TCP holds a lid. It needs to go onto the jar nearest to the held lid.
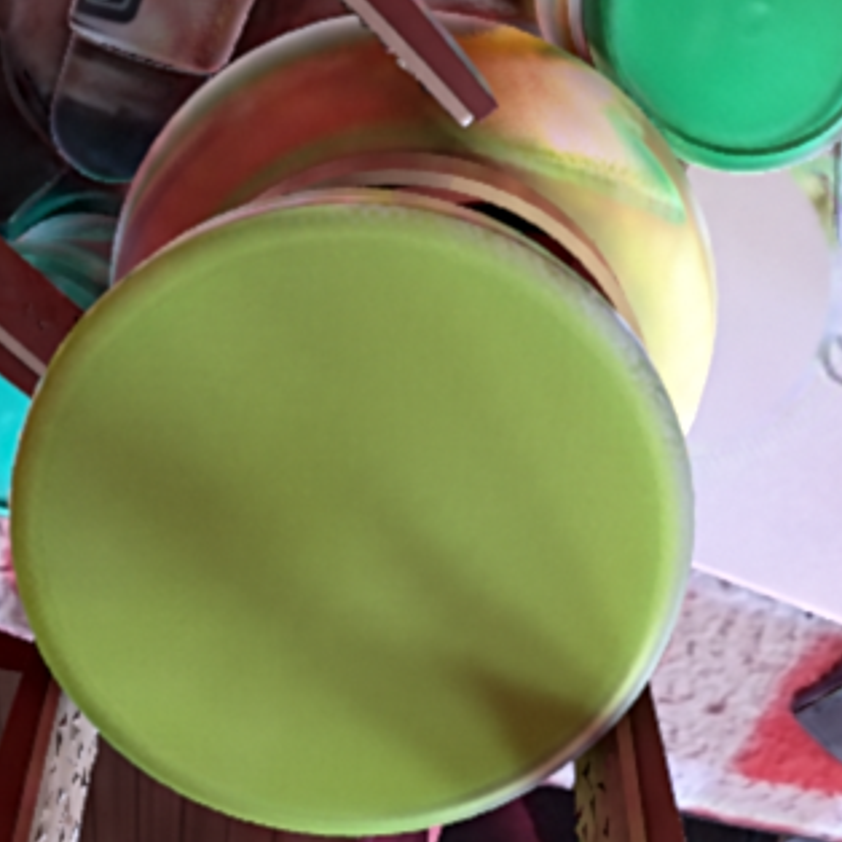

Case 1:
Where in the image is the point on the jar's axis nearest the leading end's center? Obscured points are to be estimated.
(390, 508)

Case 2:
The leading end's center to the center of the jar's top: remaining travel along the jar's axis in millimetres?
25.0 mm

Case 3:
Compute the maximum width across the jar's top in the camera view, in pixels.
507 px

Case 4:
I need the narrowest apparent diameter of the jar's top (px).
456 px

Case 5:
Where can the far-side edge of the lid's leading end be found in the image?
(320, 770)

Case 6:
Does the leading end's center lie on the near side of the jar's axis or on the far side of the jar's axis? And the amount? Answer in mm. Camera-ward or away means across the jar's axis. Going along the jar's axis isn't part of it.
Far side, 1.6 mm

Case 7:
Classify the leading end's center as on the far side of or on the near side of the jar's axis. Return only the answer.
Far side

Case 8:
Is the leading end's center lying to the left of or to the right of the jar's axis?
Left

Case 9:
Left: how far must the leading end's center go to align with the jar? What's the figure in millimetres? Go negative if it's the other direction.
-4.8

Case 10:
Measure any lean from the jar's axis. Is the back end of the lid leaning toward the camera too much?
Yes

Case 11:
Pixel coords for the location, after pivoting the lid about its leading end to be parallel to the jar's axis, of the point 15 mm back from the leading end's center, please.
(340, 578)

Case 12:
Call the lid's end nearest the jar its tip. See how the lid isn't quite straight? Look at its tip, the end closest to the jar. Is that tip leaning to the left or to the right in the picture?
Left

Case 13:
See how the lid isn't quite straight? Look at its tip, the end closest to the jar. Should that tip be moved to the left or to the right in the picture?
Right

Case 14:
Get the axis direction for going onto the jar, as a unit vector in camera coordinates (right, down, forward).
[0.10, -0.55, 0.83]

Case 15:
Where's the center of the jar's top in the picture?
(399, 423)

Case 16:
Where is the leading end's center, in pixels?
(352, 513)

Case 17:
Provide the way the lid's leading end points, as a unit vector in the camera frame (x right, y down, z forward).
[0.01, -0.41, 0.91]
